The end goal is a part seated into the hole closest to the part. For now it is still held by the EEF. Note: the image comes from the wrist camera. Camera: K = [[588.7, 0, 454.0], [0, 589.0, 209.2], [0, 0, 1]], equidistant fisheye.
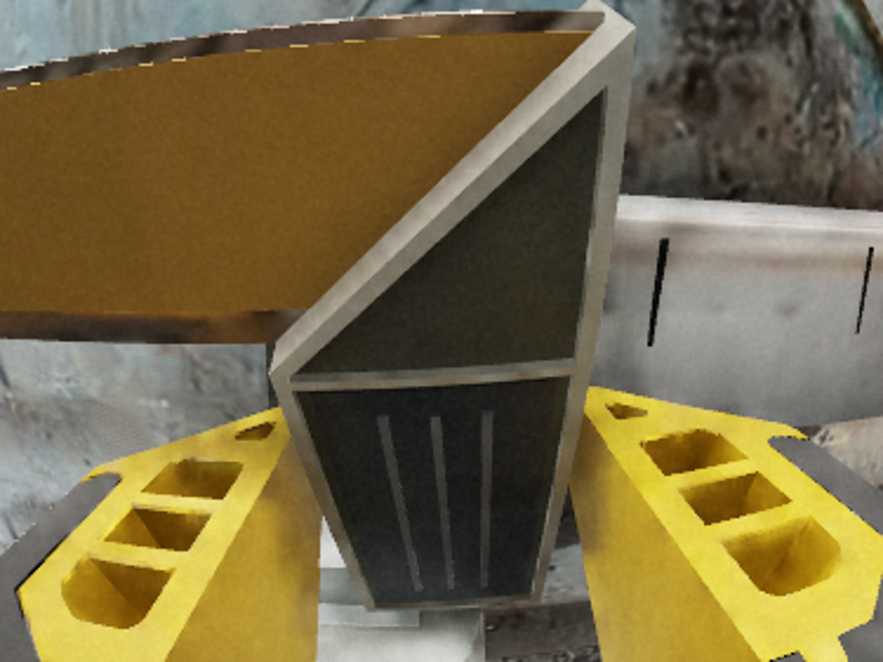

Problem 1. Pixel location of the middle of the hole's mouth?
(332,595)

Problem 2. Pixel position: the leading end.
(451,582)

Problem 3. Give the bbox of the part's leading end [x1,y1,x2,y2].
[366, 550, 540, 611]

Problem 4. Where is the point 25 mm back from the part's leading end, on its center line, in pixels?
(447,539)

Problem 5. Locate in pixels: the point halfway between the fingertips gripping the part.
(437,421)

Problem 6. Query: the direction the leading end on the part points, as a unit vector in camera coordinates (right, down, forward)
[0.03, 0.85, 0.53]

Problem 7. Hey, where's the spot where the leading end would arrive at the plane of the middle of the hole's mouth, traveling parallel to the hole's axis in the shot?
(452,589)

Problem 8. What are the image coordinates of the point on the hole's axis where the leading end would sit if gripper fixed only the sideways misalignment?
(329,589)

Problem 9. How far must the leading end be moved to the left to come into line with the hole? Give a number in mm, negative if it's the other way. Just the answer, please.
29

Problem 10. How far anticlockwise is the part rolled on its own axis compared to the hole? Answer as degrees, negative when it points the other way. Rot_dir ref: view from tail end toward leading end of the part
2.5

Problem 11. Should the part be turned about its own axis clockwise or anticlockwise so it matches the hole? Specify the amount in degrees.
2.5° clockwise

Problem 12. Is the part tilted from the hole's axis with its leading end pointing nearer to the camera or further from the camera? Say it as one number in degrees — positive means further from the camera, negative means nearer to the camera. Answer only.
8.1
